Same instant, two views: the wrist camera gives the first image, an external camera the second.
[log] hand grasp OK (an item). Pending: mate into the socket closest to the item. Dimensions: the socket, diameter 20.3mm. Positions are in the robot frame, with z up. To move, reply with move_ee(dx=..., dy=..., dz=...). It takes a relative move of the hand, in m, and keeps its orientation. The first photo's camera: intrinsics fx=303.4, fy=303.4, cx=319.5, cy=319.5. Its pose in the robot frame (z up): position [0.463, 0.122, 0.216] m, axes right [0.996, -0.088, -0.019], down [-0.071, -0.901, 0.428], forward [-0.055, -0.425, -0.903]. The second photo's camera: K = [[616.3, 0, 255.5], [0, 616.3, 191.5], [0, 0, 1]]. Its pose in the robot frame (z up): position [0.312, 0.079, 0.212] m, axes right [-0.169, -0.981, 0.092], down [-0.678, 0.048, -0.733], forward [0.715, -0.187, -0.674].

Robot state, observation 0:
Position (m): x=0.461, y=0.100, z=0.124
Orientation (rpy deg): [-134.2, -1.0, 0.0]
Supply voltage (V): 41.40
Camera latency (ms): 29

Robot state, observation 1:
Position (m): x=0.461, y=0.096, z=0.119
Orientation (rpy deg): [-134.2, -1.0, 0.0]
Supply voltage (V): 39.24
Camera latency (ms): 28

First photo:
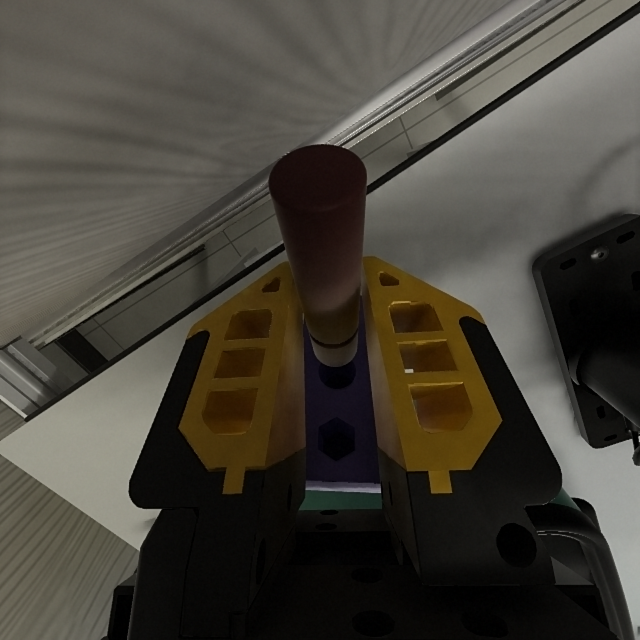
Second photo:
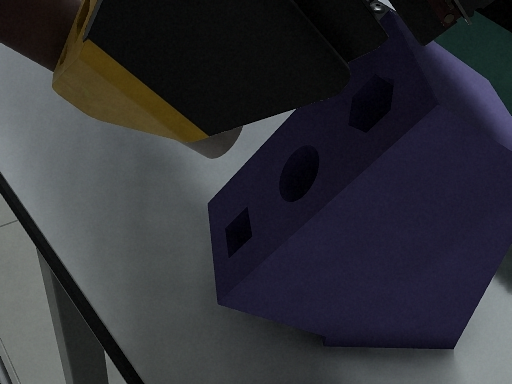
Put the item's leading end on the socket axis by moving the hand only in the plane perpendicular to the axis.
move_ee(dx=0.000, dy=0.001, dz=-0.002)
